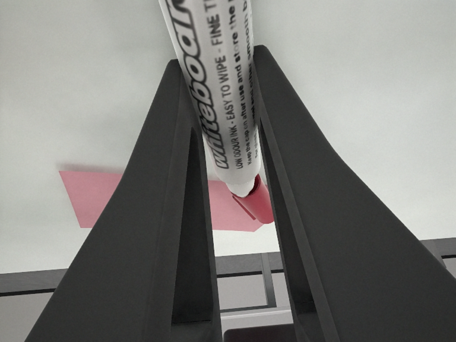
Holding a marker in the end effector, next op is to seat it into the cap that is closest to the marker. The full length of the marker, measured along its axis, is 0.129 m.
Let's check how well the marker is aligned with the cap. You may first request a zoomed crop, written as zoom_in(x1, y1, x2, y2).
zoom_in(180, 160, 290, 270)
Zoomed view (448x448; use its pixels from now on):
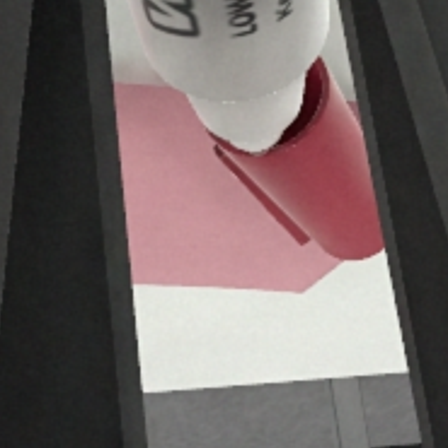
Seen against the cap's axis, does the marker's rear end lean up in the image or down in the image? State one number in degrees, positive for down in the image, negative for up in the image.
-4
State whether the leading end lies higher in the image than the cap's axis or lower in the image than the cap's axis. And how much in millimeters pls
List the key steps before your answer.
Leading end at (259, 152), cap at (262, 92)
Gap along the axis ≈ 4.5 mm
Pushed straight in, it lands at (272, 167)
Its miss has a component of 76.3 px down in the image
Scale that way ≈ 8.17 px/mm
Offset = 76.3 / 8.17 = 9.3 mm
Final answer: lower, 9.3 mm
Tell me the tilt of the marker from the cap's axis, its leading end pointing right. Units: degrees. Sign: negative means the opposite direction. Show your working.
Leading end at (259, 152)
20 mm back along its center line: (240, 53)
If it were straight, that would be at (191, 71)
The difference has a component of 48.0 px right
At about 10.54 px/mm, that's 48.0 / 10.54 = 4.6 mm
Its rear end leans asin(4.6 / 20) = 13° that way, so its leading end points left
Final answer: -13
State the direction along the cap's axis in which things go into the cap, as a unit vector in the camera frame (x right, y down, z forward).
[0.36, 0.45, 0.82]
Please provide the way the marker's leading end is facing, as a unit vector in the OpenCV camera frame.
[0.13, 0.53, 0.83]
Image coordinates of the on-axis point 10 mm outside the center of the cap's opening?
(233, 53)
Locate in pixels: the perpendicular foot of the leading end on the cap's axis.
(249, 75)
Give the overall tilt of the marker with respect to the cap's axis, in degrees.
14 deg
